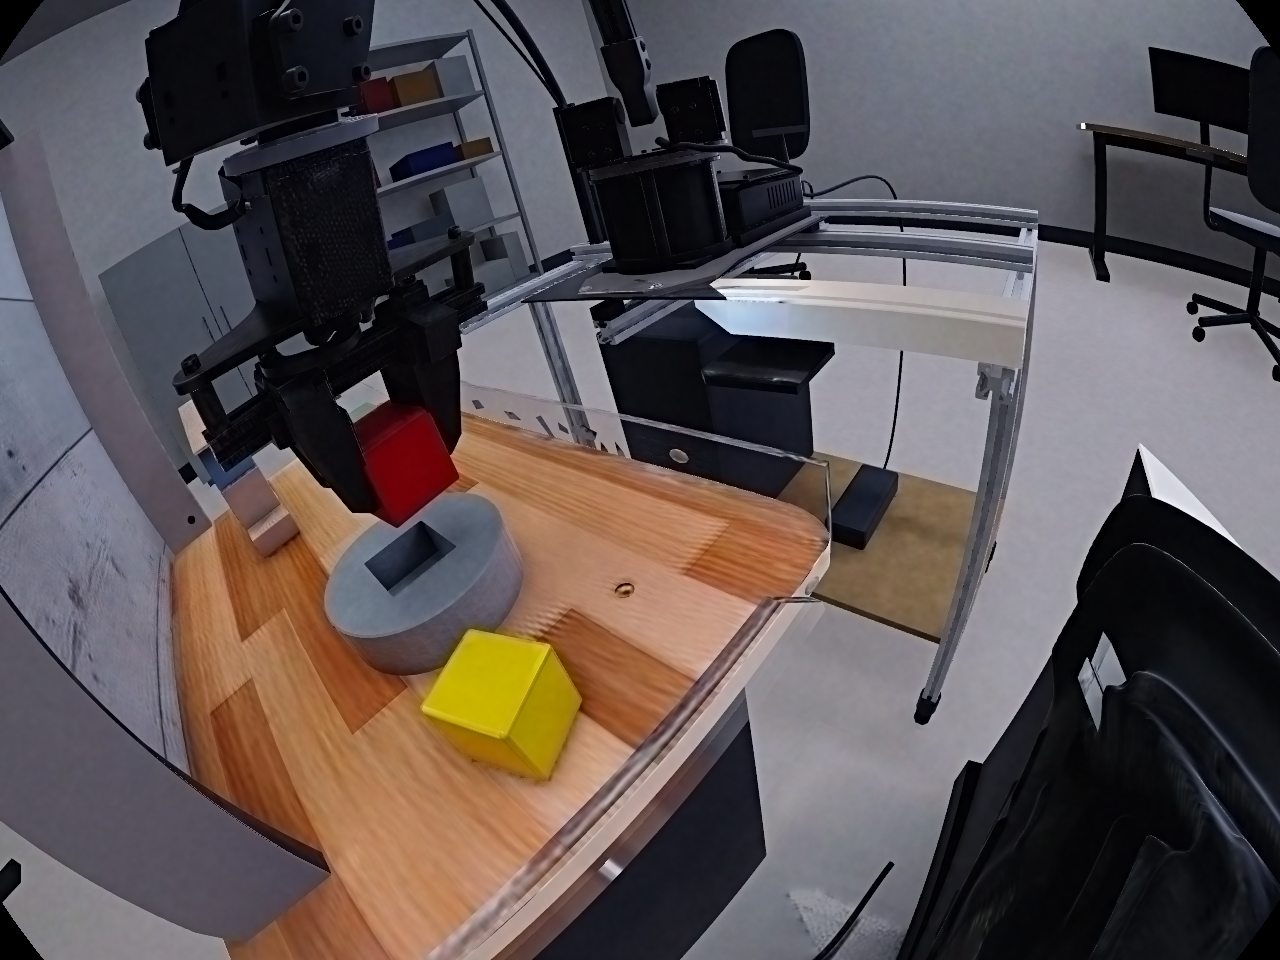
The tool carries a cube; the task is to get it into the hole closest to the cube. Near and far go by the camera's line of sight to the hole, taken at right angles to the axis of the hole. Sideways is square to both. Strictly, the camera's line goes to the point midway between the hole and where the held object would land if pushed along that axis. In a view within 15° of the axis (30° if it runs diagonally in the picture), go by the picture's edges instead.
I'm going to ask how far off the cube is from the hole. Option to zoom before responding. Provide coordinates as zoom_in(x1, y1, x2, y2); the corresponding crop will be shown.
zoom_in(320, 390, 580, 650)
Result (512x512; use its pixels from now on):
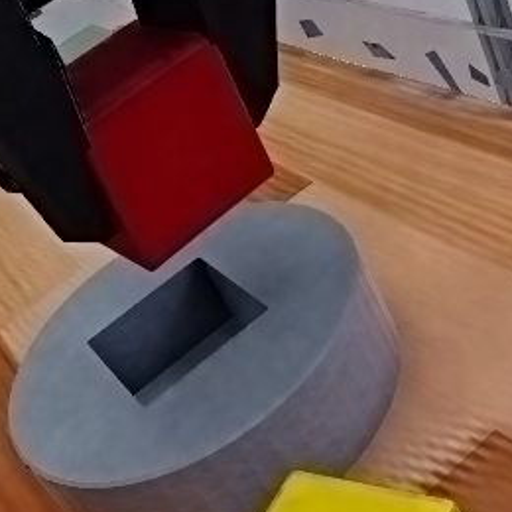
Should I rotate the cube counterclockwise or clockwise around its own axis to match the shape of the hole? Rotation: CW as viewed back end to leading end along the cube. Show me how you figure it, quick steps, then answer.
Across its leading end, its midline runs from [116, 254] to [234, 161]
Matched to the hole, that would run from [113, 252] to [238, 162]
So it's rolled about 6° counterclockwise
=> clockwise
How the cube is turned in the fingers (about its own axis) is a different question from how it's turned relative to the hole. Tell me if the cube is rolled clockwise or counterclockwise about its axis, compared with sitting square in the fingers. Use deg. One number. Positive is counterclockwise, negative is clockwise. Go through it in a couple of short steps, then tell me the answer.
Across its leading end, its midline runs from [116, 254] to [234, 161]
Square in the fingers, that would run from [117, 255] to [234, 161]
So it's rolled about 1° clockwise
=> -1
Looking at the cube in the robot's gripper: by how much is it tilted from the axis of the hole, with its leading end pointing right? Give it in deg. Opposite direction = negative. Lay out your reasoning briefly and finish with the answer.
Leading end at [176, 206]
20 mm back along its center line: [126, 111]
If it were straight, that would be at [126, 112]
The difference has a component of 0.5 px right
At about 5.84 px/mm, that's 0.5 / 5.84 = 0.1 mm
Its back end leans asin(0.1 / 20) = 0° that way
=> 0
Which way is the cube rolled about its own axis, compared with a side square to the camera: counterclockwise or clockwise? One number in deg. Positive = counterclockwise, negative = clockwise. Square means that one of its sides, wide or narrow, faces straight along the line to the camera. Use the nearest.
18
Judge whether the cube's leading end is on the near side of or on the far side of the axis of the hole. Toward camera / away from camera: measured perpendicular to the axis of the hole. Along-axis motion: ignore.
near side
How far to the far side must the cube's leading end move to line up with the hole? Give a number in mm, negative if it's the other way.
11.0
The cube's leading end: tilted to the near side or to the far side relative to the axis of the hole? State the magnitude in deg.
near side, 1 degree
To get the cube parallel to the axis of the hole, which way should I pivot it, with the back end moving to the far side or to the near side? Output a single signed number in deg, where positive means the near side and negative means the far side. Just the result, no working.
1
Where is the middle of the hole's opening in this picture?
[172, 326]
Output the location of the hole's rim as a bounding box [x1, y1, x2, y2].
[86, 256, 269, 408]
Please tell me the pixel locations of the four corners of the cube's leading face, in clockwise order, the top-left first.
[83, 235], [195, 148], [279, 175], [154, 276]
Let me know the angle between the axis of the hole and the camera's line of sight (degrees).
59 degrees
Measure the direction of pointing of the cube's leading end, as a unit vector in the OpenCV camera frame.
[0.23, 0.80, 0.55]
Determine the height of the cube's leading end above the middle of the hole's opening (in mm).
27.0 mm
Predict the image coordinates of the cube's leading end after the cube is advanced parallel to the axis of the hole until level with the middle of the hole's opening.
[240, 318]
